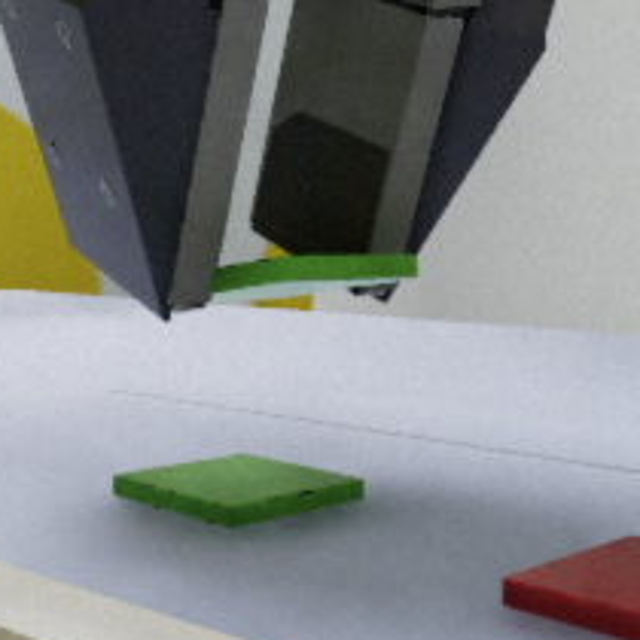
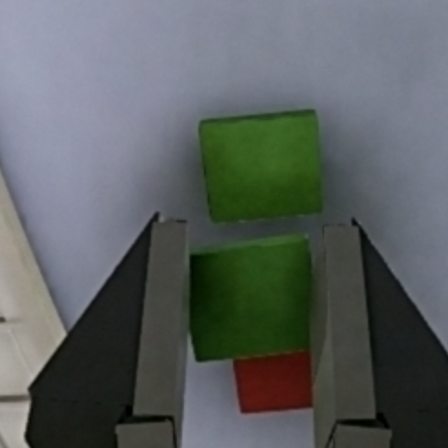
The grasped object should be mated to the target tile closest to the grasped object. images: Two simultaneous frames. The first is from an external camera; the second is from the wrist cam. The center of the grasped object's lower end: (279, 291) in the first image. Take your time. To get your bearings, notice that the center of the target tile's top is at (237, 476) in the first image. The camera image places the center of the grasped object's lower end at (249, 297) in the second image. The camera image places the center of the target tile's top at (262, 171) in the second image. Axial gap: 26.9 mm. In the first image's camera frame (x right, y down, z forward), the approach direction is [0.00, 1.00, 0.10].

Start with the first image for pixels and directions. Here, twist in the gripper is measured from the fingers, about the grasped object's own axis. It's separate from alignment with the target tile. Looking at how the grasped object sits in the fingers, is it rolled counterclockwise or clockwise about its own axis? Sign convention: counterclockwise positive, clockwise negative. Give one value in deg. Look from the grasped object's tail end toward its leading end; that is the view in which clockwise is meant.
10

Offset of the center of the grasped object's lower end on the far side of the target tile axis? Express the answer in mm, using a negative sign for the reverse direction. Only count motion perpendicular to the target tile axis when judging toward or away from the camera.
-13

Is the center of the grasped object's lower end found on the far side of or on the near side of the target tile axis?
Near side

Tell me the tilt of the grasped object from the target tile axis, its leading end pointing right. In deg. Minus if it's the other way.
6

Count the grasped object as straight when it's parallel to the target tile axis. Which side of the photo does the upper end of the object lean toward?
The left.

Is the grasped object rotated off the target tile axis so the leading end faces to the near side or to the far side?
Near side

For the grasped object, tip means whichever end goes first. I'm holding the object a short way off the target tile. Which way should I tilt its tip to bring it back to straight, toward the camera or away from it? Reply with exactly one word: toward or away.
away

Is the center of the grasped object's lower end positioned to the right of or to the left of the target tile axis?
Right

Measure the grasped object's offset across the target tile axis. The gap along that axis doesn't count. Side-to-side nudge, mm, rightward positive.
-6 mm
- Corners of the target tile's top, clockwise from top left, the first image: (108, 474), (243, 452), (368, 478), (230, 507)
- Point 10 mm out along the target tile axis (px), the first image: (237, 406)
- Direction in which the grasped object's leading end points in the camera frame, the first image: [0.10, 1.00, -0.02]
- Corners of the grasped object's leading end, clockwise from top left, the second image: (175, 248), (307, 231), (320, 340), (196, 355)
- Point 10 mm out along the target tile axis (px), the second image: (264, 195)
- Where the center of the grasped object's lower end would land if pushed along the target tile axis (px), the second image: (247, 222)
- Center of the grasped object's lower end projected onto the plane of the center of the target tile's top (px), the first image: (278, 497)
